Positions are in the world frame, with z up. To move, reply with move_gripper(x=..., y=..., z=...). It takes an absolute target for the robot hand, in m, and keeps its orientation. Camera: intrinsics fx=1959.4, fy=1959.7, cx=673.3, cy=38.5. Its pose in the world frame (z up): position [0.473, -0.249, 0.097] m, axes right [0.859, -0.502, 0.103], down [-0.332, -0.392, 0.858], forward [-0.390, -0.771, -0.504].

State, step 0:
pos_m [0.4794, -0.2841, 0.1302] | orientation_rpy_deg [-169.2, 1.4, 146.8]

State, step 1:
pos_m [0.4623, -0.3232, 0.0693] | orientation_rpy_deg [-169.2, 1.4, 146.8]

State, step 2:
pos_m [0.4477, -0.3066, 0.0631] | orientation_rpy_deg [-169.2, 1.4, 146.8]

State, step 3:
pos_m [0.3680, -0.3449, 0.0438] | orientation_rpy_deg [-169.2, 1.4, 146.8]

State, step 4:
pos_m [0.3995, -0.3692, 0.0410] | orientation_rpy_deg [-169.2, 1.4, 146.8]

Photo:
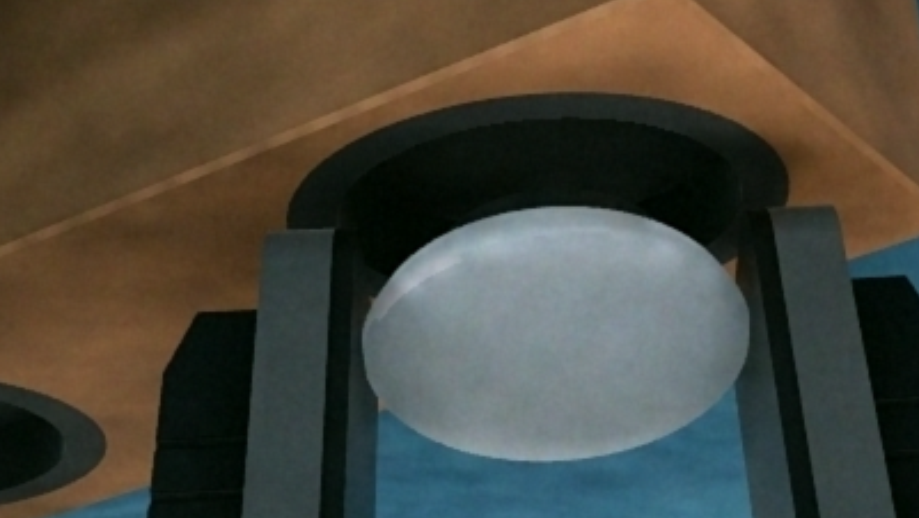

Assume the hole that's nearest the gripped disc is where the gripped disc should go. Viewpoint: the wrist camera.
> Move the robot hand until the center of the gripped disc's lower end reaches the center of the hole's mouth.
move_gripper(x=0.3981, y=-0.3703, z=0.0357)

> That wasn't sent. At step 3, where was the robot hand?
[0.3680, -0.3449, 0.0438]

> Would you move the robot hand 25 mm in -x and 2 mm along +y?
move_gripper(x=0.3745, y=-0.3672, z=0.0410)
